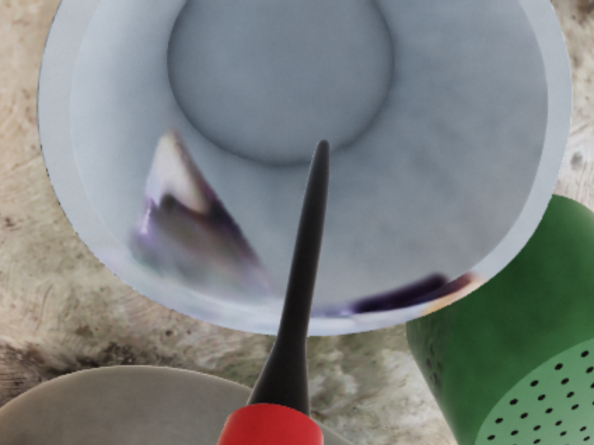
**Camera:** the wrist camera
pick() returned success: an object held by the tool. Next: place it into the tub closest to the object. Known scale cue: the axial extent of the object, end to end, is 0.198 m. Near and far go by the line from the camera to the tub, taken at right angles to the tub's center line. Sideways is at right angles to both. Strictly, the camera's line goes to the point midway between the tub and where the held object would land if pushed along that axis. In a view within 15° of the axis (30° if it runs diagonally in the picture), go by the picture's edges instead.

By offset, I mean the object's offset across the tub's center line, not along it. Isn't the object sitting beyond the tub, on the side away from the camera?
No
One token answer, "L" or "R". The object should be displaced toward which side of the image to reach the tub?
R
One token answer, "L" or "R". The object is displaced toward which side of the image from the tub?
L
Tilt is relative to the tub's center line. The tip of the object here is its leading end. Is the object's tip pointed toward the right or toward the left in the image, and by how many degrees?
Toward the right, 15°
